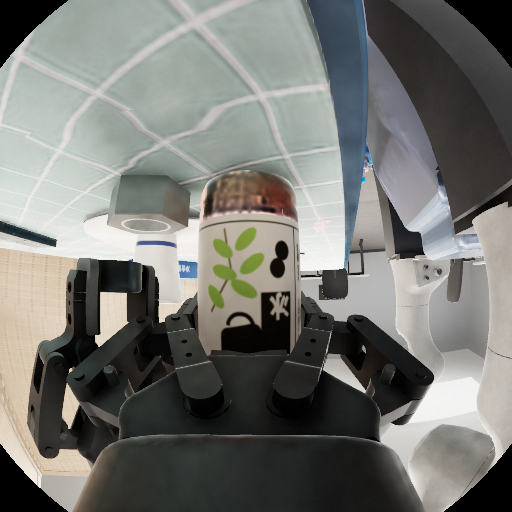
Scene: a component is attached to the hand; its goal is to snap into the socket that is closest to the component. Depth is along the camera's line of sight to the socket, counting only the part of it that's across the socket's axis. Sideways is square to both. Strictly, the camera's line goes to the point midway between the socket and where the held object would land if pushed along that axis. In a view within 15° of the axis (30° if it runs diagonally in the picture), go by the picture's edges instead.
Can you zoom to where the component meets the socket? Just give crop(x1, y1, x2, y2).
crop(50, 130, 240, 320)
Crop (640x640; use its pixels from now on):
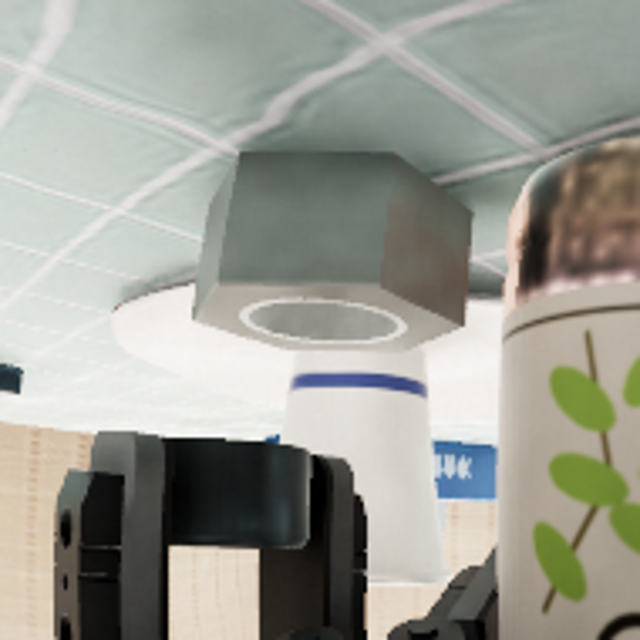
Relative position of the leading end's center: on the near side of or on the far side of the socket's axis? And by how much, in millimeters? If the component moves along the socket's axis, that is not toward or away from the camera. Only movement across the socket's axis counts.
Hard to tell from this view: probably between 25.0 mm to the near side and 14.0 mm to the near side. A closer look or another angle would help.
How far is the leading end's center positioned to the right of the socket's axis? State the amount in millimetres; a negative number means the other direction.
-17.0
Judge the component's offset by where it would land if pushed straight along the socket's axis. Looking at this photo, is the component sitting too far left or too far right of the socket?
It's sitting too far left.
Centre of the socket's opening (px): [322, 323]
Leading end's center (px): [225, 446]
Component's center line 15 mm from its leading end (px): [223, 536]
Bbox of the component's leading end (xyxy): [140, 436, 311, 455]
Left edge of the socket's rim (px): [248, 316]
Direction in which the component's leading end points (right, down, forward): [-0.02, -0.99, 0.13]
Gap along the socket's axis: 27.3 mm
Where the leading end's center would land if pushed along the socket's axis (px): [239, 290]
